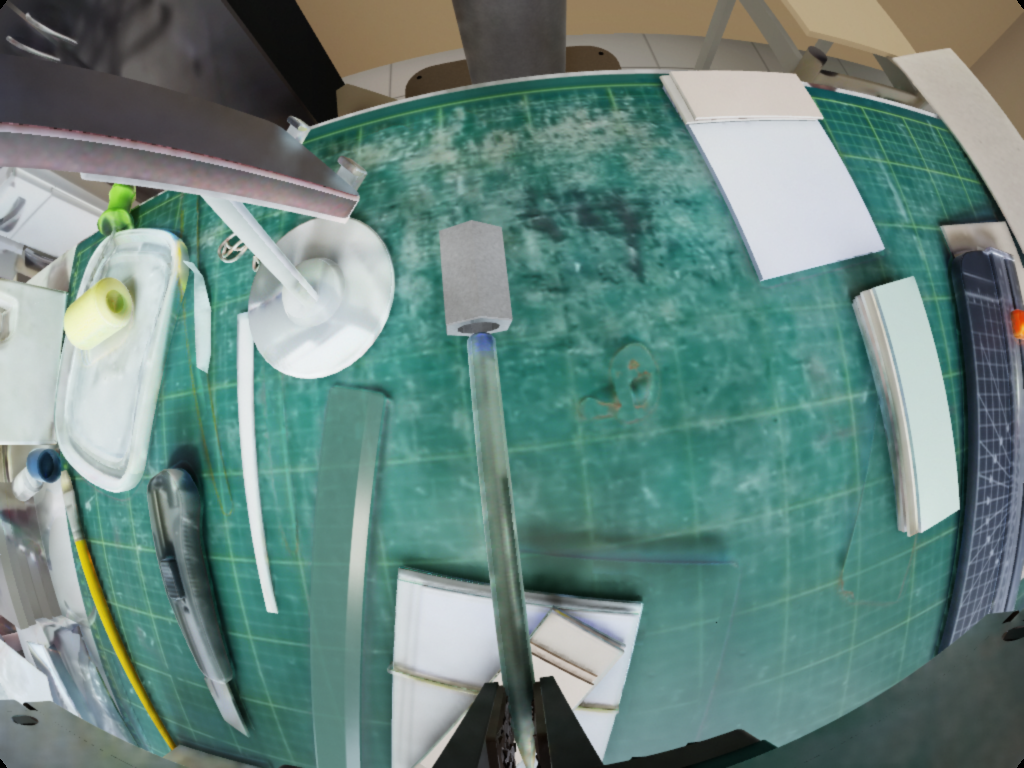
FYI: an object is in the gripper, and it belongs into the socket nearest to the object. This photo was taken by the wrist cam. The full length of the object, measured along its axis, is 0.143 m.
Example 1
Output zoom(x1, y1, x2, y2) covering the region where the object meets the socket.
zoom(380, 280, 540, 440)
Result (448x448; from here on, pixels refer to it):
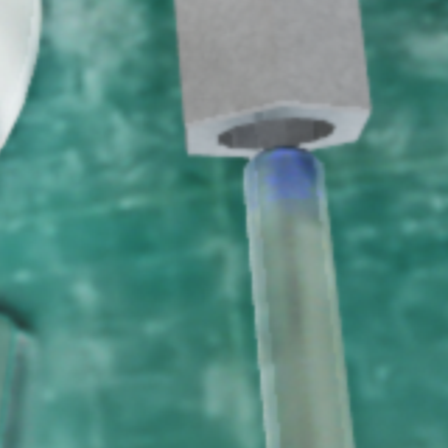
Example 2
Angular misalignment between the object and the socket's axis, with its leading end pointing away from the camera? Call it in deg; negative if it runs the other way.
14
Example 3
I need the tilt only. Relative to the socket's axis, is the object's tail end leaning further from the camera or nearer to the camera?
nearer
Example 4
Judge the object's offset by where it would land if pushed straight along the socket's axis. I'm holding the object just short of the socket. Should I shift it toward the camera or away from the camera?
I should shift it away from the camera.
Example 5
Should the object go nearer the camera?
No
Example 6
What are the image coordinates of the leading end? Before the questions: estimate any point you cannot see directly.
[282, 160]
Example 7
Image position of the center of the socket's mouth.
[276, 134]
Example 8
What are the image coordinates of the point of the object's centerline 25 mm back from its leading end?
[301, 362]
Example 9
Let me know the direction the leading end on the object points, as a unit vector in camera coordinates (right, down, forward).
[-0.11, -0.93, 0.35]
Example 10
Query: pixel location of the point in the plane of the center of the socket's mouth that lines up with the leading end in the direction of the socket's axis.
[277, 113]
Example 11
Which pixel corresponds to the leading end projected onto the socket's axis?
[280, 178]
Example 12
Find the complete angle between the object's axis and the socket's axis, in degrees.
14°
